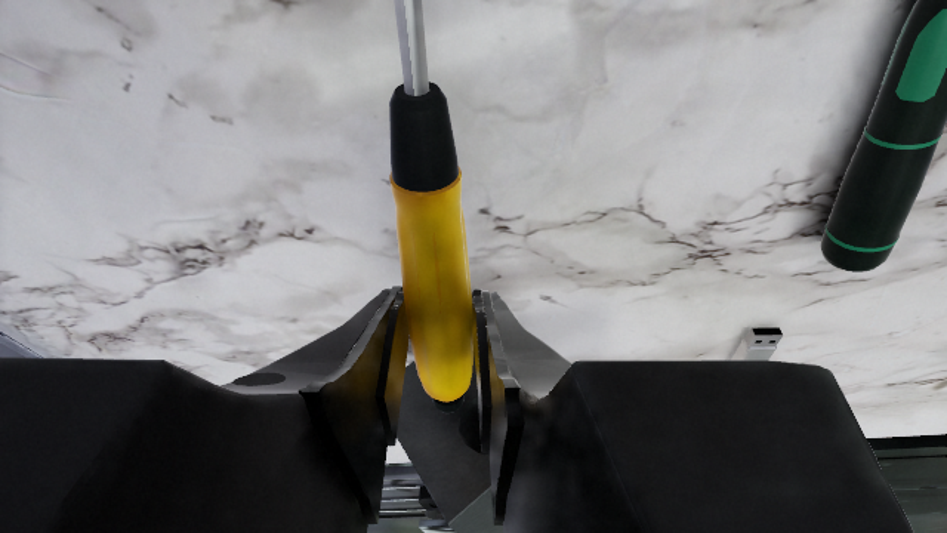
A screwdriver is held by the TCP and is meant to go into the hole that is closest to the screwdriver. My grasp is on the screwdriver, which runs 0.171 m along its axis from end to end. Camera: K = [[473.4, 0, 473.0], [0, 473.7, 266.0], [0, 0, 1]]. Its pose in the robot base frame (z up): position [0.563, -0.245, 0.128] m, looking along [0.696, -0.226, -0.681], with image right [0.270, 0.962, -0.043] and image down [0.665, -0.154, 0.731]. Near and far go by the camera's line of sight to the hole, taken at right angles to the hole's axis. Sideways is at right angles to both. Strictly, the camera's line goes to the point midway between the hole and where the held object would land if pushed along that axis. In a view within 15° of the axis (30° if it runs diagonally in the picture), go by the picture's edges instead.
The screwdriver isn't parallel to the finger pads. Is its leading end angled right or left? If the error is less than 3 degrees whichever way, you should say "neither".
neither
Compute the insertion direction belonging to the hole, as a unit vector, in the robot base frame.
[1.00, 0.03, 0.00]
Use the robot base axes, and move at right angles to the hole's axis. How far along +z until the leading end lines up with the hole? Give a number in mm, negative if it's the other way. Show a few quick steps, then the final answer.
Move right ≈ 8.5 mm, along [-0.02, 0.83, -0.56]
Move farther from the camera ≈ -14.6 mm, along [0.01, -0.56, -0.83]
z: 8.5 × -0.56 + -14.6 × -0.83 = 7.4 mm
Answer: 7.4
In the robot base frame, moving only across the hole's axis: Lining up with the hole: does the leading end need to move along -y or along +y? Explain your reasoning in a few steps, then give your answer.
Move right ≈ 8.5 mm, along [-0.02, 0.83, -0.56]
Move farther from the camera ≈ -14.6 mm, along [0.01, -0.56, -0.83]
y: 8.5 × 0.83 + -14.6 × -0.56 = 15.2 mm
Answer: +y
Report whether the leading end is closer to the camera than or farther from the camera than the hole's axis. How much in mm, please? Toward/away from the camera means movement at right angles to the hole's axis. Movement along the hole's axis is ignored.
farther, 14.6 mm
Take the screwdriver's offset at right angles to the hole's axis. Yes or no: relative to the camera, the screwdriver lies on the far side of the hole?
Yes
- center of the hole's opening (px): (489, 421)
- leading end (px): (448, 403)
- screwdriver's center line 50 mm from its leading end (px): (440, 320)
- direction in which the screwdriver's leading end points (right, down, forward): [0.02, 0.71, 0.70]
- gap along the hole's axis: 3.2 mm
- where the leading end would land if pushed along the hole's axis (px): (451, 406)
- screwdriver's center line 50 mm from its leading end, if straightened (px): (395, 328)
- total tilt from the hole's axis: 16 degrees
